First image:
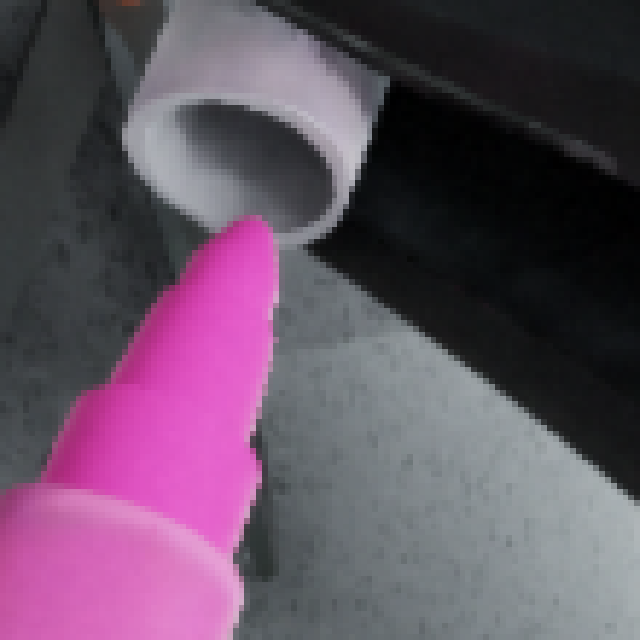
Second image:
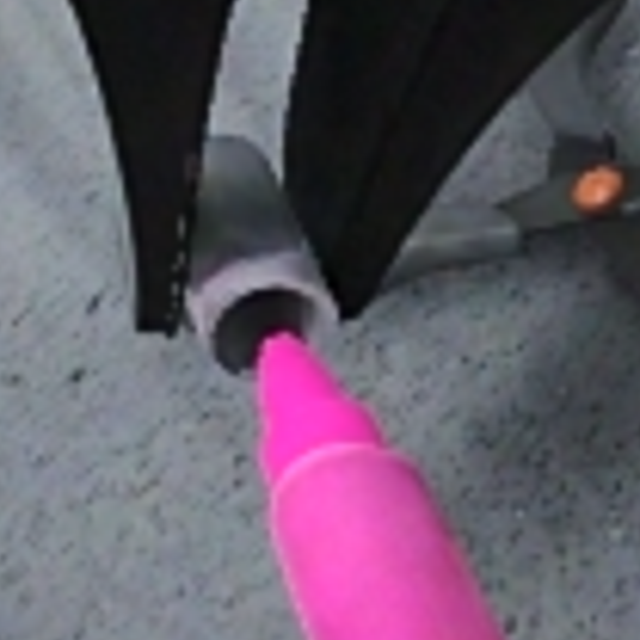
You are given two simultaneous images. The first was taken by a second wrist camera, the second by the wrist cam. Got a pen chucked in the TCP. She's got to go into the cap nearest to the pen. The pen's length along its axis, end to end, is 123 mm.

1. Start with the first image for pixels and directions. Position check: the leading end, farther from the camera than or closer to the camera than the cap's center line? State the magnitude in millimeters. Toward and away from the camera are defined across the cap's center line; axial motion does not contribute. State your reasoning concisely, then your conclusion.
The first image: leading end at (256, 222), cap at (238, 168)
The second image: leading end at (276, 338), cap at (268, 334)
Let g be the gap along the axis, d the offset away from the first image's camera, and s the offset to the right in the first image
s ≈ 2.2 mm
In the first image it looks 2.7 mm out along the axis: 0.79 g + 0.61 d - 0.01 s = 2.7
In the second image it looks 0.6 mm across the axis (right is positive): 0.84 d + 0.55 s = 0.6
Solving: g = 4.0 mm, d = -0.7 mm
Answer: 0.7 mm closer

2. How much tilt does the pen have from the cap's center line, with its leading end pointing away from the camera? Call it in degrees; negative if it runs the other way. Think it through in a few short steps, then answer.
Leading end at (256, 222)
20 mm back along its center line: (148, 486)
If it were straight, that would be at (158, 486)
The difference has a component of 3.9 px farther from the camera
At about 8.67 px/mm, that's 3.9 / 8.67 = 0.4 mm
Its back end leans asin(0.4 / 20) = 1° that way, so its leading end points closer to the camera
Answer: -1
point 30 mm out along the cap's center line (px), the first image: (86, 565)
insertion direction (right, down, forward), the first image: [0.35, -0.74, 0.57]
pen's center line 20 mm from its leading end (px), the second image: (328, 465)
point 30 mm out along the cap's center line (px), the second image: (343, 521)
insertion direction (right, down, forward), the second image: [-0.31, -0.49, 0.82]
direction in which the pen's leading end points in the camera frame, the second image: [-0.32, -0.52, 0.79]
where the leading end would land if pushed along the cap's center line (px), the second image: (267, 317)
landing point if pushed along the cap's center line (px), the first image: (274, 174)

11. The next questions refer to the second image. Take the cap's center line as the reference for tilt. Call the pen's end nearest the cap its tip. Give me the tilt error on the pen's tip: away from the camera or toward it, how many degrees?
Toward the camera, 2°

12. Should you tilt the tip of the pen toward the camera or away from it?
away
